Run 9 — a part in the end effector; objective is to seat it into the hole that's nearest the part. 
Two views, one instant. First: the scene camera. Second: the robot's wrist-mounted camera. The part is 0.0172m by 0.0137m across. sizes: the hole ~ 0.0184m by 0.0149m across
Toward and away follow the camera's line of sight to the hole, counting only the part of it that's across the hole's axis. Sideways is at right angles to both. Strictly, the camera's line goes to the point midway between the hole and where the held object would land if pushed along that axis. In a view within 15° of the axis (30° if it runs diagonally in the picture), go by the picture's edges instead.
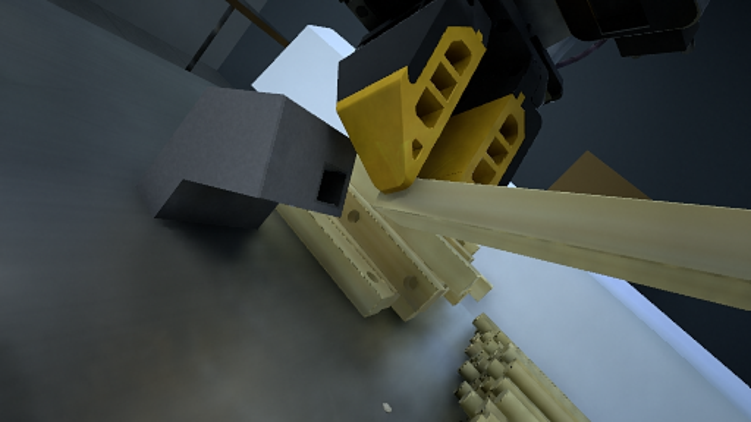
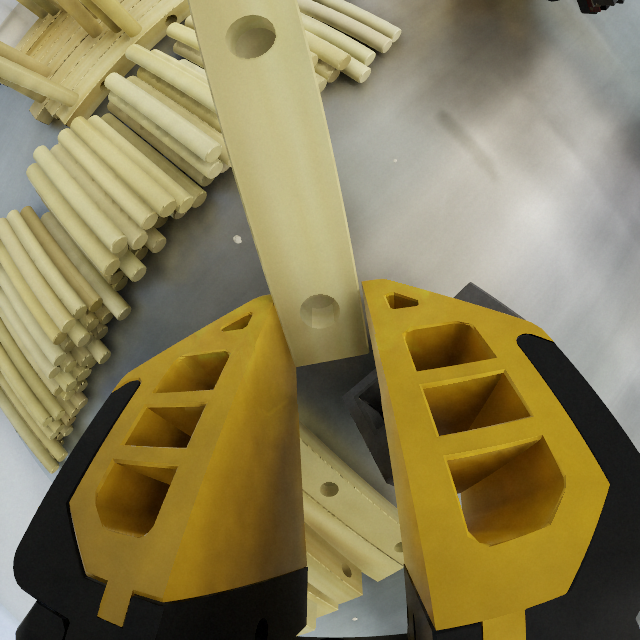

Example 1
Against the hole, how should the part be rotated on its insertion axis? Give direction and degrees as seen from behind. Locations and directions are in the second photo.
Anticlockwise 15°
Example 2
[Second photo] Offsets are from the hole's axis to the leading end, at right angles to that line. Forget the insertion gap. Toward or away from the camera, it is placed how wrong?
Too far away from the camera
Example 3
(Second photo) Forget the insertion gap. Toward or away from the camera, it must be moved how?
Toward the camera
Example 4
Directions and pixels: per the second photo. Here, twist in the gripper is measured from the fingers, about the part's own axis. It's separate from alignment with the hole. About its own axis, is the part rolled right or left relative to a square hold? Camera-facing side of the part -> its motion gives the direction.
Right
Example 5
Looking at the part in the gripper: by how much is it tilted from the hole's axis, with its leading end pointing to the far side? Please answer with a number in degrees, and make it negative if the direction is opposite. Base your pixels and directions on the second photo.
6
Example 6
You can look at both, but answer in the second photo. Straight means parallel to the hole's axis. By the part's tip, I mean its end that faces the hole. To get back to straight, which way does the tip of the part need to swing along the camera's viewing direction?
Toward the camera
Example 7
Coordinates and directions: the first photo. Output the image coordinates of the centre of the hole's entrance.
(332, 186)
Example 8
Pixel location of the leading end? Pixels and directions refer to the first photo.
(394, 201)
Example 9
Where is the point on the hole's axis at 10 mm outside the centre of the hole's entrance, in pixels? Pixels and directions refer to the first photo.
(352, 190)
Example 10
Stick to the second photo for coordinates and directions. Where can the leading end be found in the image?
(330, 343)
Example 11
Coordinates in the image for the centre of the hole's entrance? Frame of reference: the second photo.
(390, 393)
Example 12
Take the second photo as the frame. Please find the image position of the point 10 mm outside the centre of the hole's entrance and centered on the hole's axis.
(373, 378)
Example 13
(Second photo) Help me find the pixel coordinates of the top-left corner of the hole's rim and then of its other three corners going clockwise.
(358, 396), (402, 358), (426, 389), (377, 430)
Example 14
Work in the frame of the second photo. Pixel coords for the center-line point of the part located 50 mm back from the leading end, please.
(276, 126)
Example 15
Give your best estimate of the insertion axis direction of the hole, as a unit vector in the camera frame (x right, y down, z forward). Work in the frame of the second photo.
[0.62, 0.56, 0.55]
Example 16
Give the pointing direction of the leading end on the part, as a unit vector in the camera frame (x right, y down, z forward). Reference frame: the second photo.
[0.21, 0.81, 0.54]
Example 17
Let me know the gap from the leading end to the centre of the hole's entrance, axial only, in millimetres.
29.0 mm
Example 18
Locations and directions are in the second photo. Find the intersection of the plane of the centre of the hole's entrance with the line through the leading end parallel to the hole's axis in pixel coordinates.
(388, 393)
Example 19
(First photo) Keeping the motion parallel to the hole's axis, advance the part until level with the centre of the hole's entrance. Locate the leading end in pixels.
(332, 187)
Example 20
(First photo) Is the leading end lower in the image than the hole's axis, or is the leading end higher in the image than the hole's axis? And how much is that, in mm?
Lower, 0.6 mm
